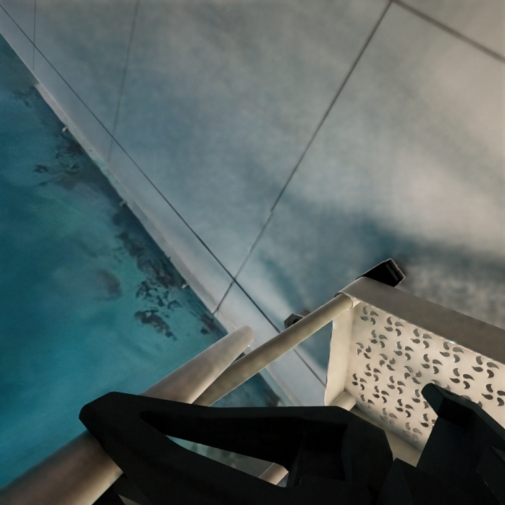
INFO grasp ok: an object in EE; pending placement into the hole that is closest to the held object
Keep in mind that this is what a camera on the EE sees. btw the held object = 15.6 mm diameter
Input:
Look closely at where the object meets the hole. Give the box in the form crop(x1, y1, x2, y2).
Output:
crop(200, 270, 310, 380)
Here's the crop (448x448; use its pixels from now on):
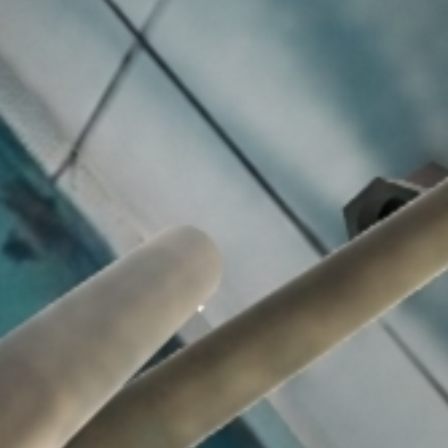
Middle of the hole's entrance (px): (385, 223)
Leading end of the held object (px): (182, 265)
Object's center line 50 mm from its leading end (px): (113, 323)
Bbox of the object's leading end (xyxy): [143, 224, 222, 306]
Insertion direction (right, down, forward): [0.30, 0.18, 0.94]
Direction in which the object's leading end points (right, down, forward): [0.20, 0.05, 0.98]
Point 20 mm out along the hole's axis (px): (372, 224)
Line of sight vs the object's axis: 16°
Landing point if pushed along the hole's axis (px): (355, 245)
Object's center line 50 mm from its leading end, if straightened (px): (82, 277)

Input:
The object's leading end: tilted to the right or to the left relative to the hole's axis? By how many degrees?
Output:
Left, 6°

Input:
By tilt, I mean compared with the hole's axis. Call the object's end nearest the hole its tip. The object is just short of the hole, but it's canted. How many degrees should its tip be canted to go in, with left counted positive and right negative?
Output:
-6°

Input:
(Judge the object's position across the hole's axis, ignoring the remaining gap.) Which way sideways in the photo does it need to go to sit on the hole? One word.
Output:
right

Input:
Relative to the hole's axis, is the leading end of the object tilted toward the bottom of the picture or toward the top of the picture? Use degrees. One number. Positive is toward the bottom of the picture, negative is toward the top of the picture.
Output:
-8

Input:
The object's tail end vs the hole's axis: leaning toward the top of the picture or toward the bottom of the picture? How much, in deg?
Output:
Down, 8°

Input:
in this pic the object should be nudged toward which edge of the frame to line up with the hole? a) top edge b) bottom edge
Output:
a
